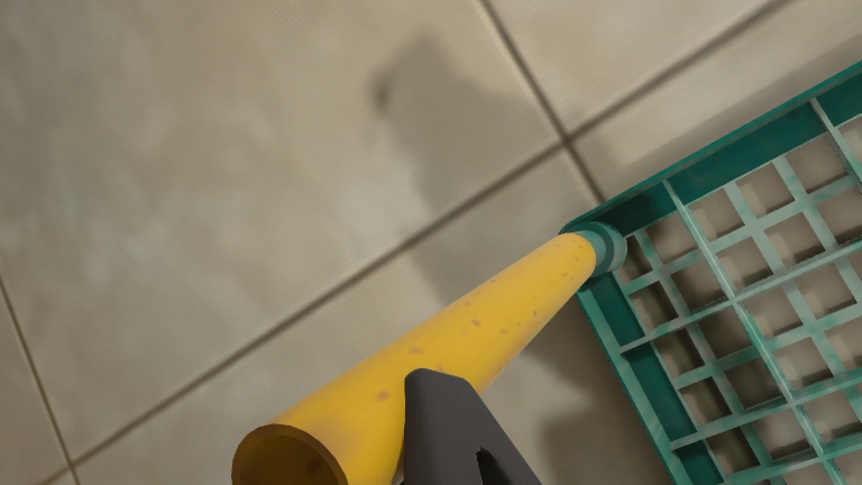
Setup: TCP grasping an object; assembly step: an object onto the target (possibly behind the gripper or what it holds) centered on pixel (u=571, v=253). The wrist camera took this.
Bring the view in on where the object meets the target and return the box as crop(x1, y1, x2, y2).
crop(510, 190, 640, 320)
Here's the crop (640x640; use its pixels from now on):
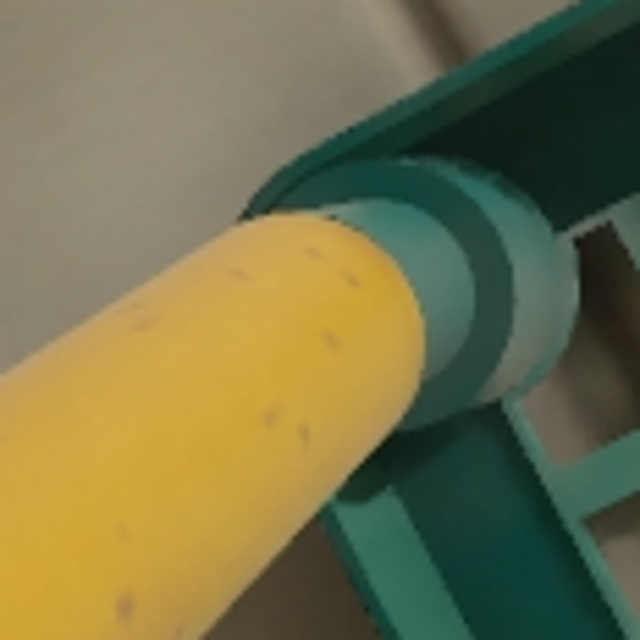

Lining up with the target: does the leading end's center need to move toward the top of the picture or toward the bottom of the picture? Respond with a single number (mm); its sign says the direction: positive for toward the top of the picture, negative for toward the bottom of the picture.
+1.9

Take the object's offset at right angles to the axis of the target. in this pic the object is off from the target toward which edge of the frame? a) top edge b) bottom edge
b

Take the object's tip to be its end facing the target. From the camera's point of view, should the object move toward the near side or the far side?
Toward the far side.

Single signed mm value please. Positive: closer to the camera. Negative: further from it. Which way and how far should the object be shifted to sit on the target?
-1.2

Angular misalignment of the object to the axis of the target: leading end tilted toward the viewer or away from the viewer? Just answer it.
Away

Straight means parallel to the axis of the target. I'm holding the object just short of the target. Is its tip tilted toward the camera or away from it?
Away from the camera.

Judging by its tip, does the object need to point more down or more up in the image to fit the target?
down

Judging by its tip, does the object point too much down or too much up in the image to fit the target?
up

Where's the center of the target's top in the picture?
(306, 312)

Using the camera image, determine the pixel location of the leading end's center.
(294, 340)

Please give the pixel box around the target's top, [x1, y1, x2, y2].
[210, 213, 404, 409]

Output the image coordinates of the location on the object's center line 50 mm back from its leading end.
(125, 482)

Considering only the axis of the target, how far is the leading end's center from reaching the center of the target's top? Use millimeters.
9.4 mm

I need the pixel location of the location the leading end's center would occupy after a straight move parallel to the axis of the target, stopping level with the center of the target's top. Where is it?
(327, 332)

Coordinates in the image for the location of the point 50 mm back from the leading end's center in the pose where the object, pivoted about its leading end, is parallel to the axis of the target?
(74, 393)

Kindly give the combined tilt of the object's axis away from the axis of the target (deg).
7°
